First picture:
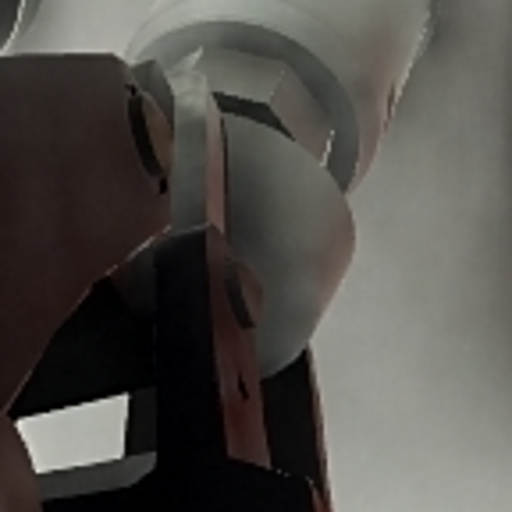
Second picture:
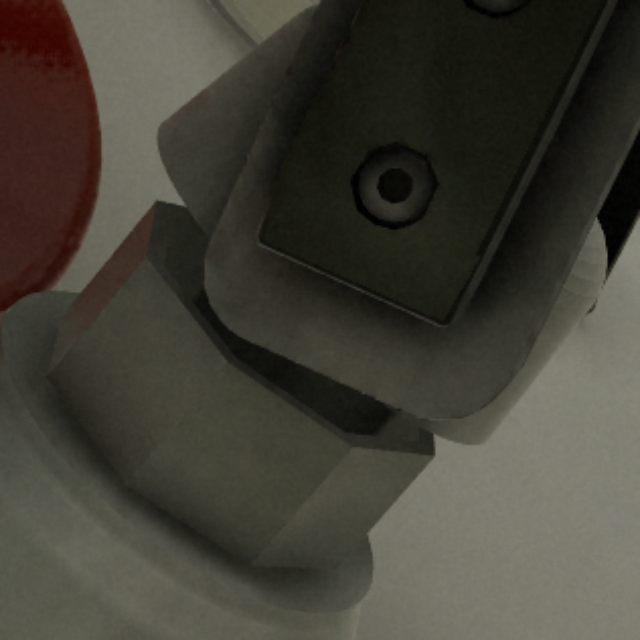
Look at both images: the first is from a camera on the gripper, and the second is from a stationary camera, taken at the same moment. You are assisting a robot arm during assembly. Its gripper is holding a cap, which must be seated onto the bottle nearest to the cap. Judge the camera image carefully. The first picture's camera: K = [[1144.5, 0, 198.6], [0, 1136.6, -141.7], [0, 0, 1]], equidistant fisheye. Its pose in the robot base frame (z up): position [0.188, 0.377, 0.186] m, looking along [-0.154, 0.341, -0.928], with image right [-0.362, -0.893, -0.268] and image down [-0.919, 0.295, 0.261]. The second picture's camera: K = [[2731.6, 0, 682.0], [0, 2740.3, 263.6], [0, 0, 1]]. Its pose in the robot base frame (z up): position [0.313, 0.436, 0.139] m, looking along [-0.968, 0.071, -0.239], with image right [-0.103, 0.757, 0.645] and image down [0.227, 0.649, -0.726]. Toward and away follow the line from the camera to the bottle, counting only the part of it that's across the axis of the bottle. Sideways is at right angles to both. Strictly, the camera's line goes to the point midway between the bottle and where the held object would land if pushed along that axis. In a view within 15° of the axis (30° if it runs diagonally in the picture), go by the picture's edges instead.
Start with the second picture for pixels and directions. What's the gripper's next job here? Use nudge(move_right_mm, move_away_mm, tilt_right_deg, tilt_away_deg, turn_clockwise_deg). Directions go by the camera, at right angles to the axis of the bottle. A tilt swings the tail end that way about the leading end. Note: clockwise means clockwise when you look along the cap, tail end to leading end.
nudge(0.3, -4.3, -4, -4, 0)
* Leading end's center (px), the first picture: [220, 222]
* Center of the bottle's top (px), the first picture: [210, 181]
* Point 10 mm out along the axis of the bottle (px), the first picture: [187, 225]
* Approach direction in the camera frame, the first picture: [0.27, -0.26, 0.93]
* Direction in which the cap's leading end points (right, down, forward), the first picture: [0.30, -0.35, 0.89]
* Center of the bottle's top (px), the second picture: [295, 327]
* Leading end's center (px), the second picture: [329, 279]
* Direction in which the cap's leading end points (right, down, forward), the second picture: [-0.70, 0.69, 0.16]
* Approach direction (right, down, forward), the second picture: [-0.64, 0.73, 0.24]
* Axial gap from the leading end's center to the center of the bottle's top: 3 mm
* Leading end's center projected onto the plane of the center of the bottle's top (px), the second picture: [305, 308]
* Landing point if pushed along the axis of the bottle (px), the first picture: [226, 209]
